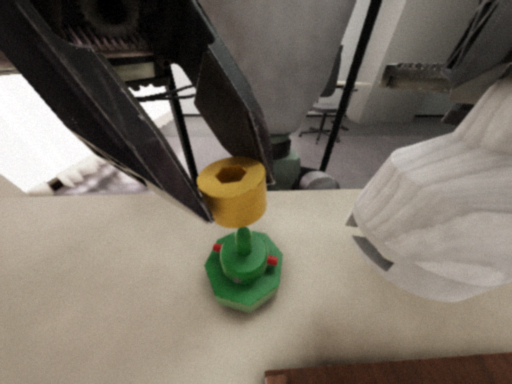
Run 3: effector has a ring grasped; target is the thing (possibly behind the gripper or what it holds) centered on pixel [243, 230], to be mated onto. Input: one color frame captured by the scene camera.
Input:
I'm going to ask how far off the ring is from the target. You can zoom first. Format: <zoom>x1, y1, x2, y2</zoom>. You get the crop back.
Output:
<zoom>180, 170, 280, 270</zoom>
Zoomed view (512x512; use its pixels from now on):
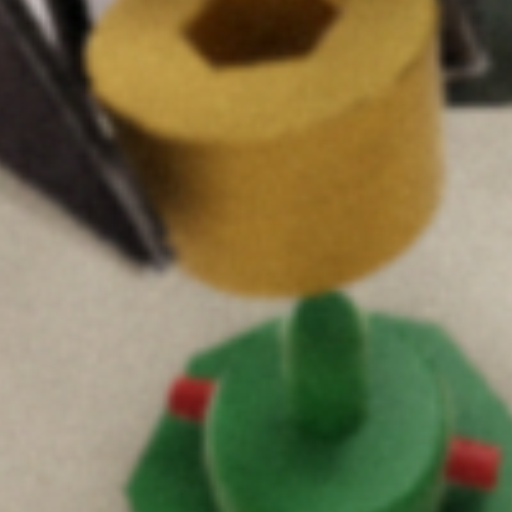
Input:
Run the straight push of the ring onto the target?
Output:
No. Swing the ring's rear end 6 degrees right and 3 degrees to the far side, pivoting on its leading end. Move the ring 1.5 mm right and 1.9 mm to the near side. Then push it straight on.
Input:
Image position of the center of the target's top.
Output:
(323,311)
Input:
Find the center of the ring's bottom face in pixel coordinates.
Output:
(298,176)
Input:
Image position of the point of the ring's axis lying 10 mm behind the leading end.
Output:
(278,89)
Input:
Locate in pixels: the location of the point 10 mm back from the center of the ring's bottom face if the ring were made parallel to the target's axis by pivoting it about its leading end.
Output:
(292,84)
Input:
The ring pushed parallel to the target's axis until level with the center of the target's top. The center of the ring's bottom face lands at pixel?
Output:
(307,297)
